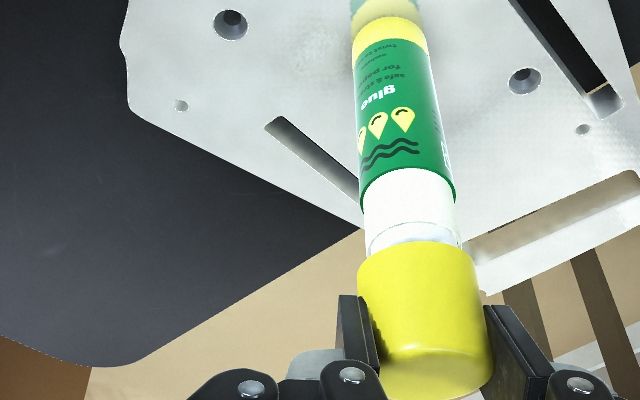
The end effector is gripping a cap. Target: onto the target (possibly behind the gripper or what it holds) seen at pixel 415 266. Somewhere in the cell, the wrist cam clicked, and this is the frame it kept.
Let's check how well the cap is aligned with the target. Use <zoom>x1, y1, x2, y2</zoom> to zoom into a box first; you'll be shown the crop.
<zoom>280, 90, 590, 400</zoom>
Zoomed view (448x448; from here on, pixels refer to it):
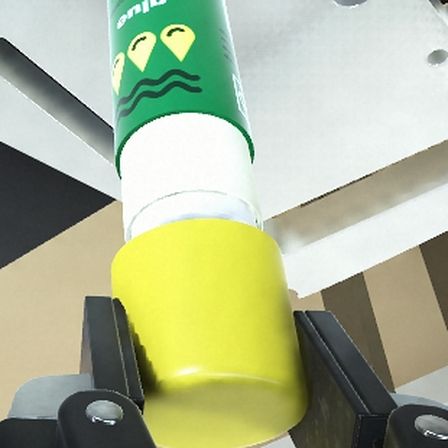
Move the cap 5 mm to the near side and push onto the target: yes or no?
No. That move goes the wrong way. Swing the cap's back end 5 deg to the near side, pivoting on its leading end. Shift the cap 5 mm to the far side. Then guide it straight on.
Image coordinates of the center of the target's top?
(196, 254)
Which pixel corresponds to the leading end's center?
(195, 266)
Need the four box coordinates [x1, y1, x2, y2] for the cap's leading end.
[111, 217, 281, 308]
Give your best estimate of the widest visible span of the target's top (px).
128
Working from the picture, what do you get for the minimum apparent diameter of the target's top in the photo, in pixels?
78
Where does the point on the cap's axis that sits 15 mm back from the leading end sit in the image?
(204, 339)
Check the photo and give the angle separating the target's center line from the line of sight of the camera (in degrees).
52
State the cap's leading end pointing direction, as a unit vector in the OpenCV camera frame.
[-0.01, -0.78, 0.63]
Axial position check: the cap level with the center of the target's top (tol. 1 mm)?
No
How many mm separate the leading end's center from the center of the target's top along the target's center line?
7 mm
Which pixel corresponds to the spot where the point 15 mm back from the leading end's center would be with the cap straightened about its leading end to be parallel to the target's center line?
(204, 335)
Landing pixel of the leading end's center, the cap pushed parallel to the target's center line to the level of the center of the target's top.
(192, 237)
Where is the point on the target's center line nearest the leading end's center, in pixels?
(199, 283)
